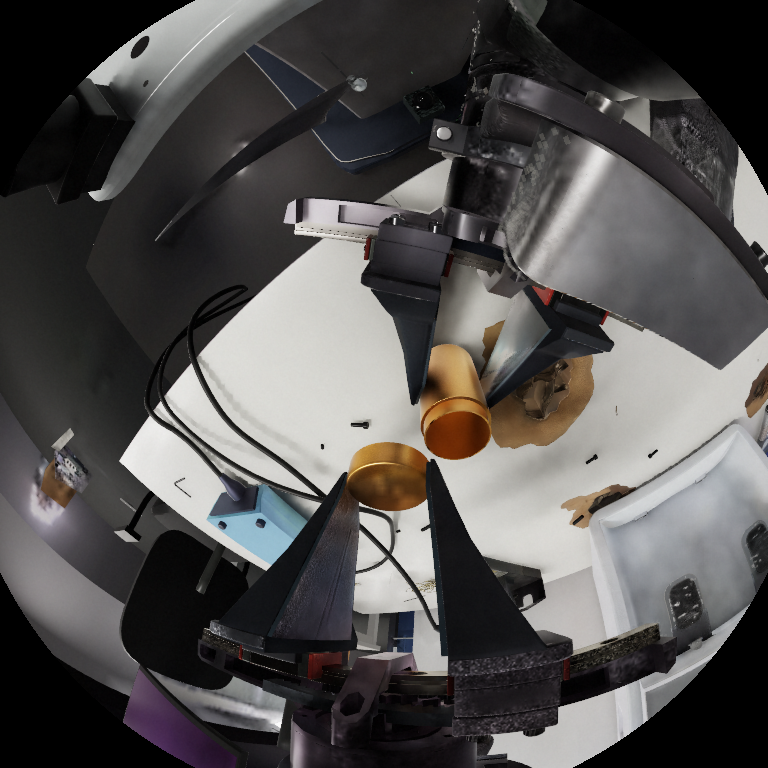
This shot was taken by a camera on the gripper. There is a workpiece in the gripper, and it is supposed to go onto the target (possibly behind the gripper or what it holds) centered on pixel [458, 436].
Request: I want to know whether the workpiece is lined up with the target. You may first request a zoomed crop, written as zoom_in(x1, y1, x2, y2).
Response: zoom_in(290, 300, 560, 570)
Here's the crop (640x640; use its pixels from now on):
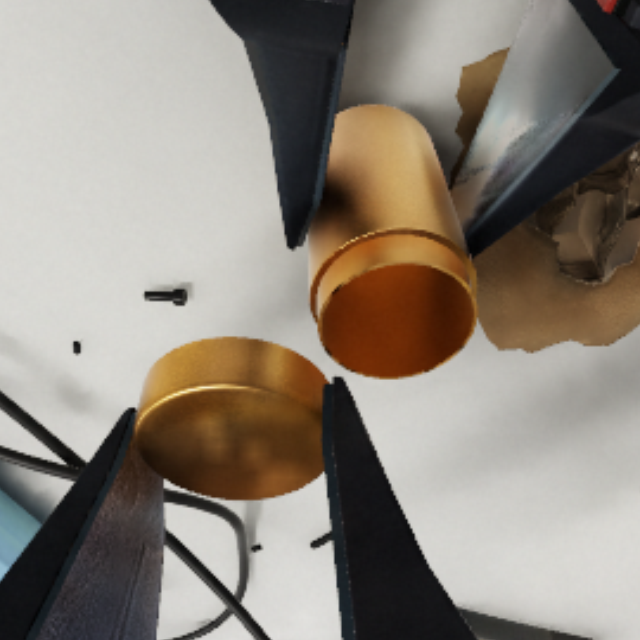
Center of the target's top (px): (398, 324)
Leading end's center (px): (237, 403)
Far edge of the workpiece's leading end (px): (246, 458)
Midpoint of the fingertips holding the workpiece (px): (236, 397)
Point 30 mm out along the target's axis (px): (416, 454)
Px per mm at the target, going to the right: 5.3
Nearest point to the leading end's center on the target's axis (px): (407, 390)
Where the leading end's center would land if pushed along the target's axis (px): (243, 337)
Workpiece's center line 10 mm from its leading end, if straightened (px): (233, 448)

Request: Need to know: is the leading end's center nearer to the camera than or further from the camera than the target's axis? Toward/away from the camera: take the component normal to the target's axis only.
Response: Further

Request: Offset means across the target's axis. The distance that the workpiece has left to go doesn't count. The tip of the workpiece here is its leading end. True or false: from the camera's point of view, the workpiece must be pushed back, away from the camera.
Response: False

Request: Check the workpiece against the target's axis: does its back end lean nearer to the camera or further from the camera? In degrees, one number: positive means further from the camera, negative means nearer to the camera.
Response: +1

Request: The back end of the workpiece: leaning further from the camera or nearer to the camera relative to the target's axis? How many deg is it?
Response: 1° further
